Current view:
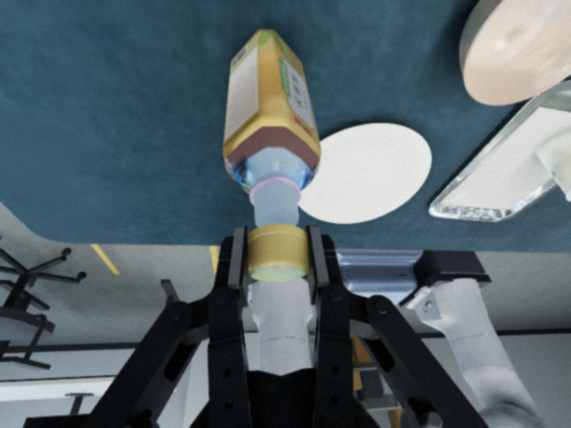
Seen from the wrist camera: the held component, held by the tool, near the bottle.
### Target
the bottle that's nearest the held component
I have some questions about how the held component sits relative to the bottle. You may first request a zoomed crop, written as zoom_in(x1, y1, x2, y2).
zoom_in(240, 160, 370, 290)
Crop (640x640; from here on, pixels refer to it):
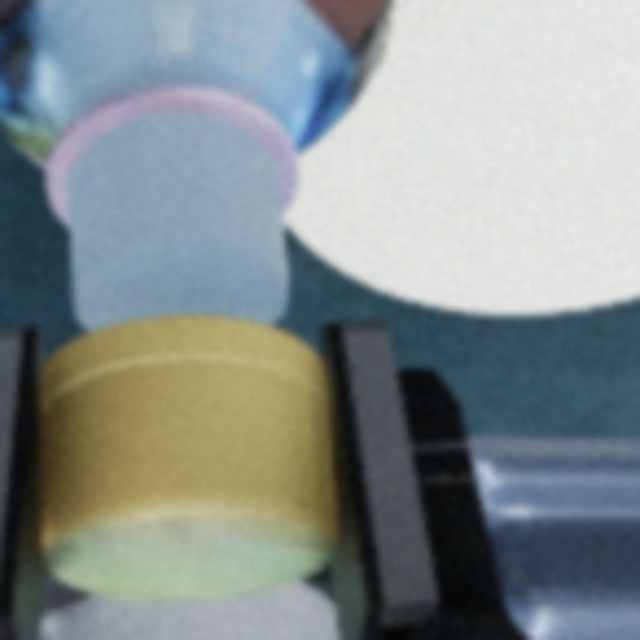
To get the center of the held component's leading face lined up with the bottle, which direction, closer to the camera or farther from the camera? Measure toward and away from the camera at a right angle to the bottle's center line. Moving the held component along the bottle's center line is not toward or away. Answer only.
farther
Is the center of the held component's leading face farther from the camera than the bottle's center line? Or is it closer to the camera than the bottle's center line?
closer
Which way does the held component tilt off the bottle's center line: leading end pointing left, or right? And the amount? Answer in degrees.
1° right
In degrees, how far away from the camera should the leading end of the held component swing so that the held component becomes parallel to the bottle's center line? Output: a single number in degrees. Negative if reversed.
8
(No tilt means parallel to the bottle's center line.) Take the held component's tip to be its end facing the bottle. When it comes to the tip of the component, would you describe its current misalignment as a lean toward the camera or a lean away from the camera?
Toward
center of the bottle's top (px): (181, 301)
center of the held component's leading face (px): (182, 380)
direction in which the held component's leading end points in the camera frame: [-0.05, -0.87, 0.50]
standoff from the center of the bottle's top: 17.7 mm
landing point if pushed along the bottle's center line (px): (176, 256)
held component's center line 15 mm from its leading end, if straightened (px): (188, 499)
